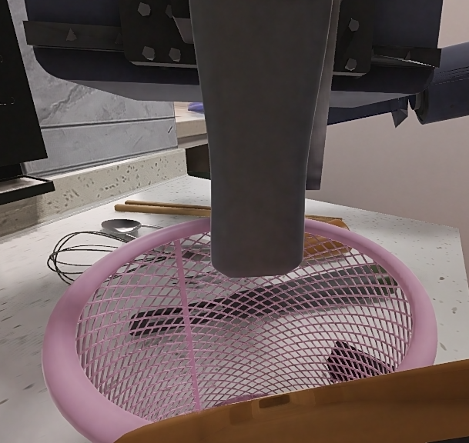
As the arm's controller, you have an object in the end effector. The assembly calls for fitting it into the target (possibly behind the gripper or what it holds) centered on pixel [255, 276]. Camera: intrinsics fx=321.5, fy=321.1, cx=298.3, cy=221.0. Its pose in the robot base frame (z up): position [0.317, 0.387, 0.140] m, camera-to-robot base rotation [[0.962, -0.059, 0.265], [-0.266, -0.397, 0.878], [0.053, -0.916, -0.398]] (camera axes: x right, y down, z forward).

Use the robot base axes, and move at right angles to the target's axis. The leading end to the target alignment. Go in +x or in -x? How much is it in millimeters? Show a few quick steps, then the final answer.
Move right ≈ -0.4 mm, along [0.99, -0.15, 0.00]
Move away from the camera ≈ -0.5 mm, along [0.15, 0.99, 0.00]
x: -0.4 × 0.99 + -0.5 × 0.15 = -0.5 mm
So: -x, 0.5 mm

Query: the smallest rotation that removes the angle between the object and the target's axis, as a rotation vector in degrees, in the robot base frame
[-3, 0, 0]

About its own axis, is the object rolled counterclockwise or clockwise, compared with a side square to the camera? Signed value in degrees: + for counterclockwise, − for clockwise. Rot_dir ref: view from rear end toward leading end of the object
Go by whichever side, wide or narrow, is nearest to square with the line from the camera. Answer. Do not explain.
4

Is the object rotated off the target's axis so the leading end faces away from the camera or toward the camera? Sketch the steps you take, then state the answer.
If it were straight, the object would be seen about 58° from end-on
It's seen about 55° from end-on
Its rear end leans 58 - 55 = 3° toward the camera, so its leading end points away from the camera
So: away

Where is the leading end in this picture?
(257, 268)

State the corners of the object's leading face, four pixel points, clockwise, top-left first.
(219, 260), (291, 257), (296, 276), (217, 280)

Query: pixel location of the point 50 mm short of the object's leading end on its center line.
(261, 39)

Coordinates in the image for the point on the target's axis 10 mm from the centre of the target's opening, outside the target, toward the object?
(255, 241)

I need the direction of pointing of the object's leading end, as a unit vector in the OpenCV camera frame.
[-0.07, 0.89, 0.45]

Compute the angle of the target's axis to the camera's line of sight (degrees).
57 degrees

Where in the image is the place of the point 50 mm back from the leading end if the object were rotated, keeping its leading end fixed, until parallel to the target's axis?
(257, 40)

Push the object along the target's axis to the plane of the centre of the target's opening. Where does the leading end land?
(257, 275)
